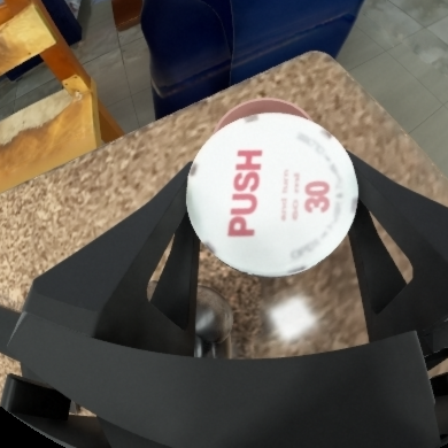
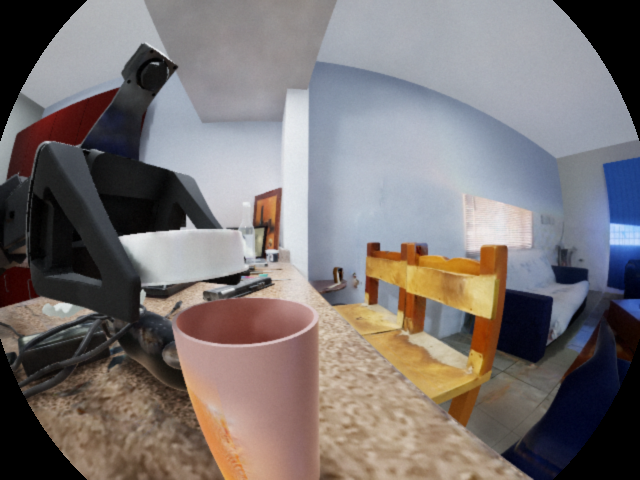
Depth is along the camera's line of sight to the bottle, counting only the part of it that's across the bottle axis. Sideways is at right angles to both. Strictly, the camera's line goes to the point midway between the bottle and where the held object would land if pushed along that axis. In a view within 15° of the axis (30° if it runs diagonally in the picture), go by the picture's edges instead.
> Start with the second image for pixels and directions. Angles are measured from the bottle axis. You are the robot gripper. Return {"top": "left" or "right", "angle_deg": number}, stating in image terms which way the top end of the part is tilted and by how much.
{"top": "left", "angle_deg": 4}

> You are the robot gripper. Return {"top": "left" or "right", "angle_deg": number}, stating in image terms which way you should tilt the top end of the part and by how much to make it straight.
{"top": "right", "angle_deg": 4}

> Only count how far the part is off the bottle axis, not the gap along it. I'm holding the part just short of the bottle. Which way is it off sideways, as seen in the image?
Left.

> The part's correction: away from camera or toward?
Toward the camera.

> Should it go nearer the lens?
Yes

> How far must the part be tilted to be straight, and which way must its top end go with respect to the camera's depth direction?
2 degrees, top end toward the camera

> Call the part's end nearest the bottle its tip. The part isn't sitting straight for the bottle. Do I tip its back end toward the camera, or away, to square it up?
Toward
